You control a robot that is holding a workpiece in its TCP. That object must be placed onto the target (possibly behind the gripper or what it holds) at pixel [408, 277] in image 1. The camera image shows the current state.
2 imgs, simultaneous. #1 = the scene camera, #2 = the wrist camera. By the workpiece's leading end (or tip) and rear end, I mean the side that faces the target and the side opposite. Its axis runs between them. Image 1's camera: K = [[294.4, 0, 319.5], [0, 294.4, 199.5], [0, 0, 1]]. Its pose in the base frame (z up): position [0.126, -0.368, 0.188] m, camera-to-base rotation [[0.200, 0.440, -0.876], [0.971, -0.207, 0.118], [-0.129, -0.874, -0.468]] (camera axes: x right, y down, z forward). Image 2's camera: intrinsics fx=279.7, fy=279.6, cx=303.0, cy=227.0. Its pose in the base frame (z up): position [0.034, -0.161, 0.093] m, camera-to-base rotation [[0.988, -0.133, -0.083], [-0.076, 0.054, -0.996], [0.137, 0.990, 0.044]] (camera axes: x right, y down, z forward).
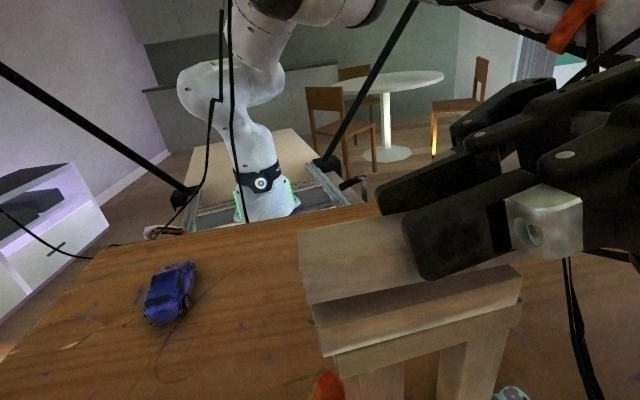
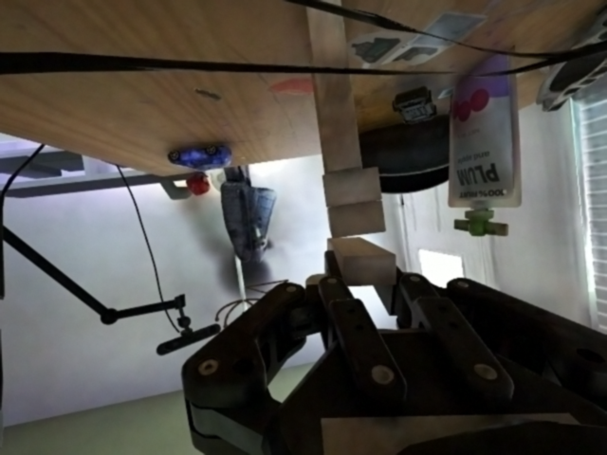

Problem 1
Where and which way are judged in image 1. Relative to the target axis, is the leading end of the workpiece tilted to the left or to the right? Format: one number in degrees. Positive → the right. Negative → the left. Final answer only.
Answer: 4

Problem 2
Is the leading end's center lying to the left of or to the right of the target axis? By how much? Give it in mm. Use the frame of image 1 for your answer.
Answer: 0.1 mm left

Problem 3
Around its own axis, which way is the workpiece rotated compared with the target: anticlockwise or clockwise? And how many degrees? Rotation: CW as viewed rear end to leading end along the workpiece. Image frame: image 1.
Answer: 5° clockwise

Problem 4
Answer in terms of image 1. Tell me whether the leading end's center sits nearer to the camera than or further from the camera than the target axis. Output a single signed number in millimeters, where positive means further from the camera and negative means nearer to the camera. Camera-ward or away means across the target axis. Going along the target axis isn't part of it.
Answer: -0.5

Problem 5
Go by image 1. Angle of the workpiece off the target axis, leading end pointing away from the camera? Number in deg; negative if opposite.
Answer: -5

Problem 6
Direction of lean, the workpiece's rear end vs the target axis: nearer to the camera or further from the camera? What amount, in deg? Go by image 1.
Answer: 5° further
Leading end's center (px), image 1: [408, 261]
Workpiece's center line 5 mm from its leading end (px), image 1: [407, 249]
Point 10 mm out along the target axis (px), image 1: [408, 257]
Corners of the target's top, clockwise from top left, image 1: [304, 279], [478, 236], [526, 276], [316, 332]
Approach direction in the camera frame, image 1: [0.13, 0.87, 0.47]
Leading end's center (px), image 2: [353, 244]
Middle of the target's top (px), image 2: [351, 230]
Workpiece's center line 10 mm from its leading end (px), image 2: [354, 260]
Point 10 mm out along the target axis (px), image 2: [353, 246]
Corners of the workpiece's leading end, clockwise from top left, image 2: [326, 238], [360, 236], [396, 254], [343, 256]
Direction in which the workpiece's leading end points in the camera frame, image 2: [-0.03, -1.00, -0.07]
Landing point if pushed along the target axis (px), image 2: [351, 230]
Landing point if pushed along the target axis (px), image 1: [408, 278]

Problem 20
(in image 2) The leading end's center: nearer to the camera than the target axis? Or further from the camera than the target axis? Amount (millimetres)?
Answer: 0.3 mm further

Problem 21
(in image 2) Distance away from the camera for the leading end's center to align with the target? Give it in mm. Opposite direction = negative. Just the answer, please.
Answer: -0.3

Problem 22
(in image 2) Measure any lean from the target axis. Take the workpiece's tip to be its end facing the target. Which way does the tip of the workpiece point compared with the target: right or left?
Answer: Right

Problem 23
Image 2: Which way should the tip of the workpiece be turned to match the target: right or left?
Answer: Left
